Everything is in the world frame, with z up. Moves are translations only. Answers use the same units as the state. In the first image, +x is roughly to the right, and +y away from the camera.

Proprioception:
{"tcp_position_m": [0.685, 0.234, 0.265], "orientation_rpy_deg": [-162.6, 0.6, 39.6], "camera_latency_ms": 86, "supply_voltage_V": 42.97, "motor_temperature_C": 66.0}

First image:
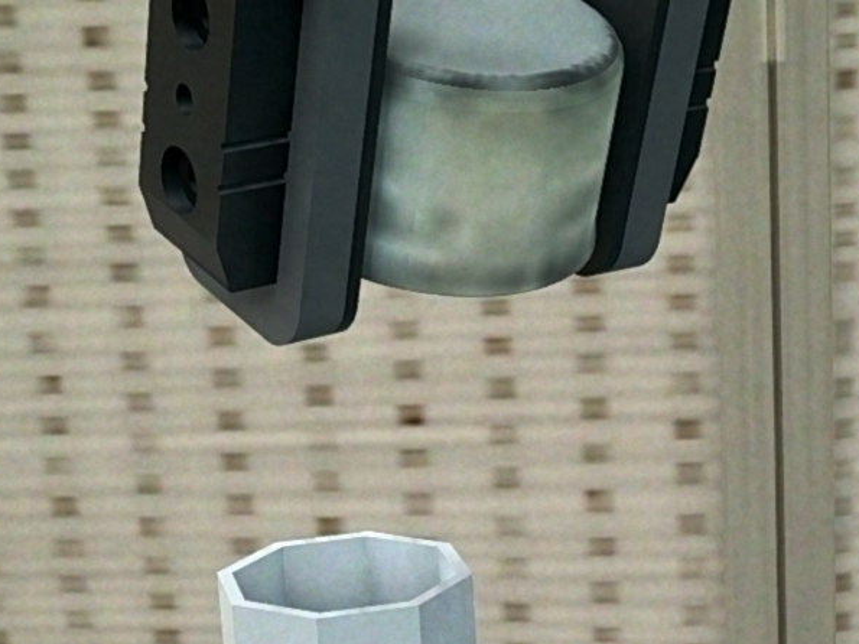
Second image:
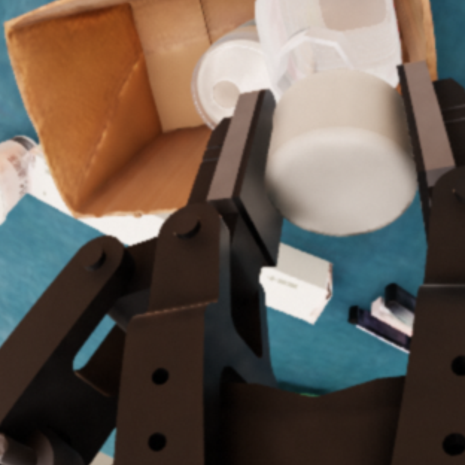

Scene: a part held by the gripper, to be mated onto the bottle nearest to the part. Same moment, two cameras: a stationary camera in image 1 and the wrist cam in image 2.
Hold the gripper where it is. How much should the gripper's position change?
[0.000, 0.000, 0.000]
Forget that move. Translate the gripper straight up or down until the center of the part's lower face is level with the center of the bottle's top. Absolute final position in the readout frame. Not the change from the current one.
[0.685, 0.234, 0.230]
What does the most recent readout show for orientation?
[-162.6, 0.6, 39.6]
